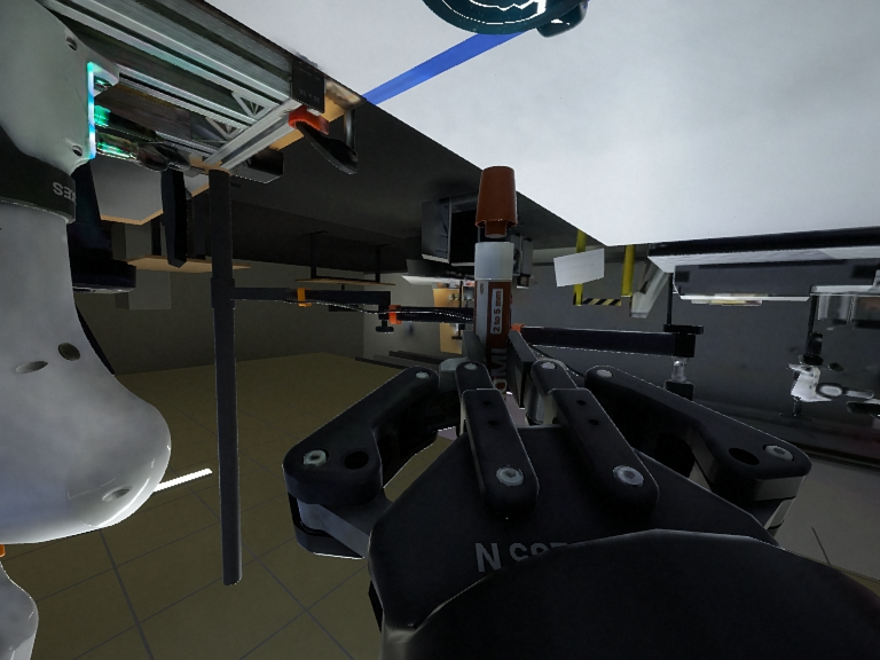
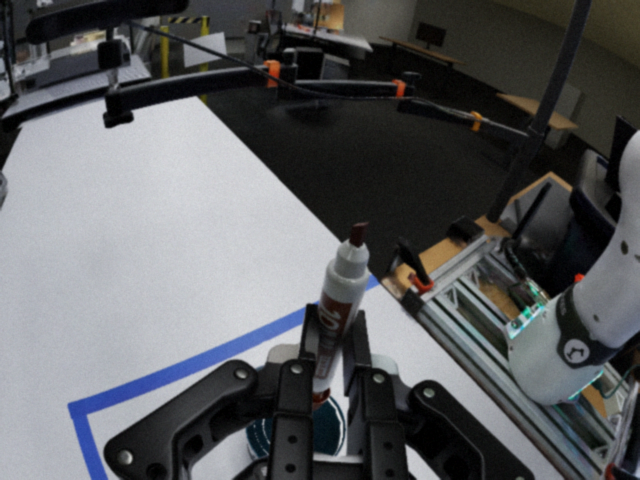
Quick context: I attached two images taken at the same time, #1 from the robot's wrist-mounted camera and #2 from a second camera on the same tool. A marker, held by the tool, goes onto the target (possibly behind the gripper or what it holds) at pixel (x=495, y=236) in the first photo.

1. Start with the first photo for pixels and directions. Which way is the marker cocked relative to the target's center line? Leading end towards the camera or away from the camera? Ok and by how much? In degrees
6° towards
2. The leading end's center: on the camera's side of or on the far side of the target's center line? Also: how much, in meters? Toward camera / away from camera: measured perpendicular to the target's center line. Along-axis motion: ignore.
0.0048 m to the far side
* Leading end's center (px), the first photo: (494, 243)
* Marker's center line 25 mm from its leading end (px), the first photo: (492, 296)
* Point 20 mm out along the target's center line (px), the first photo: (494, 280)
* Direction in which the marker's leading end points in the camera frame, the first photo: [0.01, -0.98, -0.18]
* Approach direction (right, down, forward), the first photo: [0.02, -1.00, -0.08]
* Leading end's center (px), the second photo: (317, 379)
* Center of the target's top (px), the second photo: (316, 387)
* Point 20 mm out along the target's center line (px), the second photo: (322, 375)
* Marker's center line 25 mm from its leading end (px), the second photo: (323, 358)
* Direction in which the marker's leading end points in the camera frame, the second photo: [-0.14, 0.79, 0.60]
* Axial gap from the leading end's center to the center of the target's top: 0.0023 m
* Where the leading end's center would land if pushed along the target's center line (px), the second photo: (316, 380)
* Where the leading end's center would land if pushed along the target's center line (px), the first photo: (494, 238)
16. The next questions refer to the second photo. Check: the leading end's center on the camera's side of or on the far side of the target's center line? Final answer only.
Far side
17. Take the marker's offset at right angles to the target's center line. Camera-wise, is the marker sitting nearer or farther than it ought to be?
farther
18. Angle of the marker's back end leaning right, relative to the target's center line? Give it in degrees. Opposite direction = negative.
-2
